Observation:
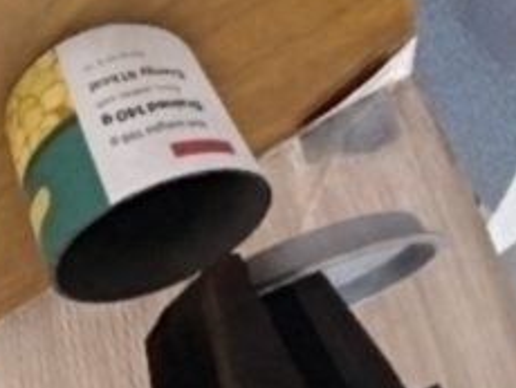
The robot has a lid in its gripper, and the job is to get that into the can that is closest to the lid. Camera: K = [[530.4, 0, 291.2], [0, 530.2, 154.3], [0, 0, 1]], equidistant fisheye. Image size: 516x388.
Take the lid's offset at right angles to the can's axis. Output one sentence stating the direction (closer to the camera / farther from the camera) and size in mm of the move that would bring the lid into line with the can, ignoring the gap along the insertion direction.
Move it 3.1 mm farther from the camera.
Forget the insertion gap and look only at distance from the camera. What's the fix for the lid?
Move it away from the camera.
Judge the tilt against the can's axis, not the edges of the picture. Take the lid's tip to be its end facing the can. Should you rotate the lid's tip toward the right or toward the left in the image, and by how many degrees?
Toward the left, 10°
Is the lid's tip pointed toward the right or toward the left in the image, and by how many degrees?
Toward the right, 10°
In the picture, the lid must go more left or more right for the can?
More left
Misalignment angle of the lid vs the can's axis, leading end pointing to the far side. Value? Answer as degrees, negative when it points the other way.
-2
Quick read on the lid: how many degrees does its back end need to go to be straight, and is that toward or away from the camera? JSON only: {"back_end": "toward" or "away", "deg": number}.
{"back_end": "toward", "deg": 2}
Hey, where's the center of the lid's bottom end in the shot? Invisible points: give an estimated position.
(309, 268)
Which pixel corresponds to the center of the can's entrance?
(165, 245)
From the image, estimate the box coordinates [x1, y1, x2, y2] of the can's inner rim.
[55, 172, 266, 301]
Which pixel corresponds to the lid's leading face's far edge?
(311, 292)
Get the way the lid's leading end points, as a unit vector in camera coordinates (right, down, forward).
[-0.33, -0.84, 0.43]
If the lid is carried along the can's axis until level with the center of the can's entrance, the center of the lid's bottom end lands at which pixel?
(263, 189)
